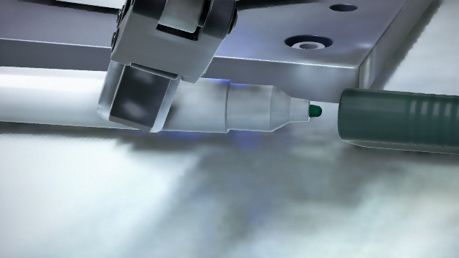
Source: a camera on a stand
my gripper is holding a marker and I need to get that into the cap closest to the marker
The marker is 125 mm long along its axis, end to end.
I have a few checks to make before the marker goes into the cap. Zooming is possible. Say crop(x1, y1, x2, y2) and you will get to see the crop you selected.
crop(230, 40, 380, 190)
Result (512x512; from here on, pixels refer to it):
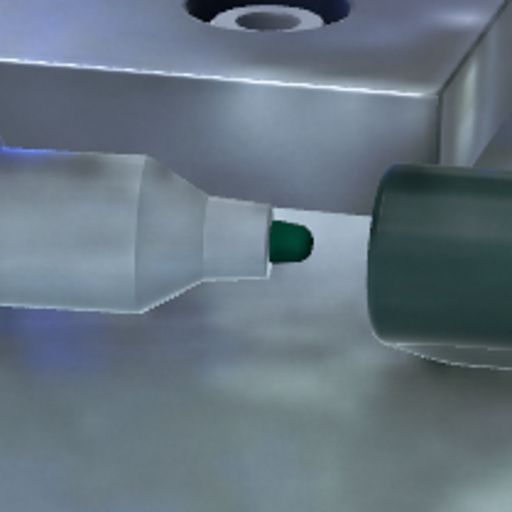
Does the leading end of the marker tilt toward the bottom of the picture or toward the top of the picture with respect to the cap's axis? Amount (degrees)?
up, 1.1 degrees
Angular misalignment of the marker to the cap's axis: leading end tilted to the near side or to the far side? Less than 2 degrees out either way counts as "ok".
far side
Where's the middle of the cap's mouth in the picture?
(385, 252)
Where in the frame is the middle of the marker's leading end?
(313, 244)
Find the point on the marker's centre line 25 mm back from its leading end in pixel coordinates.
(50, 229)
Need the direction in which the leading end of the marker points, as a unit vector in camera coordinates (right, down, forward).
[0.99, 0.06, -0.13]
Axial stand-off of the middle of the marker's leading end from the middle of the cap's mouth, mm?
7 mm
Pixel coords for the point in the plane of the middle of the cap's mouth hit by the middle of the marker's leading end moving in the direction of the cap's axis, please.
(386, 249)
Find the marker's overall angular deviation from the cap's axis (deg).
7.9 degrees
